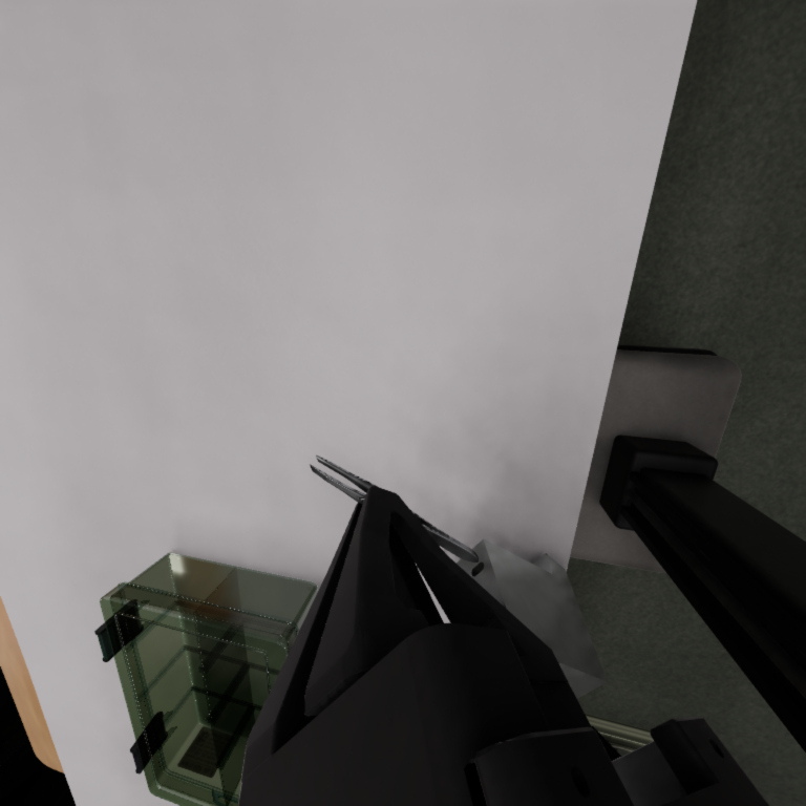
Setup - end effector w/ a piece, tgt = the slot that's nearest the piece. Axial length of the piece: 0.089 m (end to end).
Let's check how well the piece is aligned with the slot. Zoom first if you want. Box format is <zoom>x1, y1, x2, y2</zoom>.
<zoom>410, 500, 520, 610</zoom>
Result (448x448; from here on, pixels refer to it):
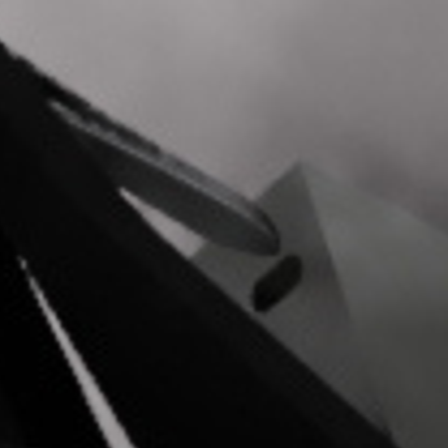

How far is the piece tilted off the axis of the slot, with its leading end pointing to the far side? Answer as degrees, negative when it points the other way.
-6

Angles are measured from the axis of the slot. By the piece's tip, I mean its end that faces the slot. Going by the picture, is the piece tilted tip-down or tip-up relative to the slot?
tip-down

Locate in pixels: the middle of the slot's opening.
[276, 283]

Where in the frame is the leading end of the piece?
[276, 248]

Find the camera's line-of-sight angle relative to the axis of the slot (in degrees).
50°

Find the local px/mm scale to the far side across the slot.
6.3

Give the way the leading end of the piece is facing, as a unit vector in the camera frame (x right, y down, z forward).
[0.82, 0.55, 0.16]

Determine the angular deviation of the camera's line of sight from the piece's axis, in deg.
57°

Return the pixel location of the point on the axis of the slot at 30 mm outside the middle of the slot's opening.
[64, 184]

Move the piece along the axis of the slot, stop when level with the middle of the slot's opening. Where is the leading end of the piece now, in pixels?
[283, 251]
